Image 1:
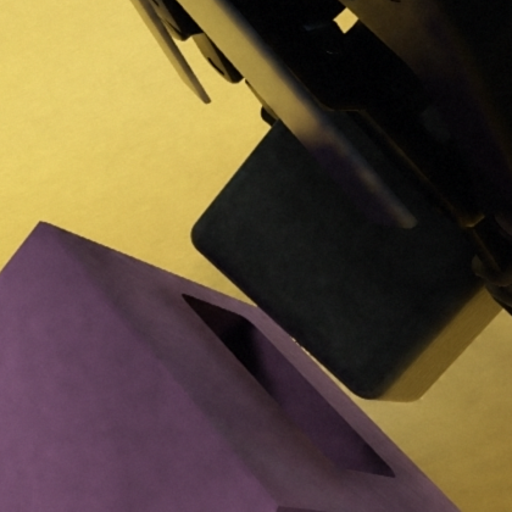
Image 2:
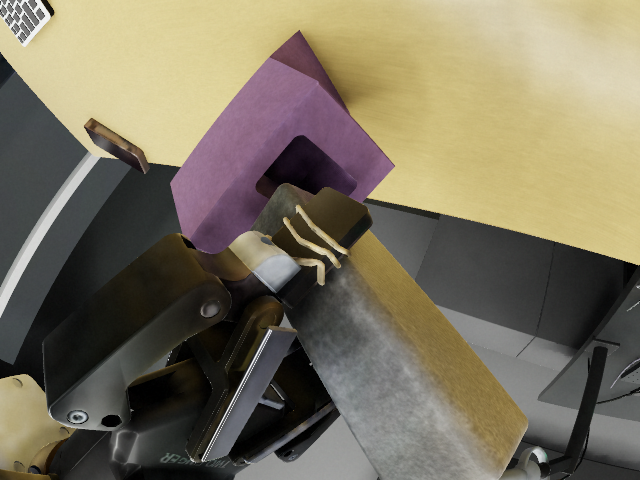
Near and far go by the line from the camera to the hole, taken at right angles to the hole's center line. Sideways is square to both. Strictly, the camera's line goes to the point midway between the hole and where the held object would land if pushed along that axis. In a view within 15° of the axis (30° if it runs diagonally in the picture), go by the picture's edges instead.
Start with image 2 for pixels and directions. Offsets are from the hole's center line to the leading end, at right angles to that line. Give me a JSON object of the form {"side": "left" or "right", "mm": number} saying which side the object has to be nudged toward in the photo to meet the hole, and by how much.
{"side": "right", "mm": 14.4}
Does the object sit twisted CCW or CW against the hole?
It sits twisted 8° CCW.
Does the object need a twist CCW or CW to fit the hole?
It needs an 8° twist CW.
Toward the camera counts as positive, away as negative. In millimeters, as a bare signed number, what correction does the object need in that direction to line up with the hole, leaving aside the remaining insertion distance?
2.7
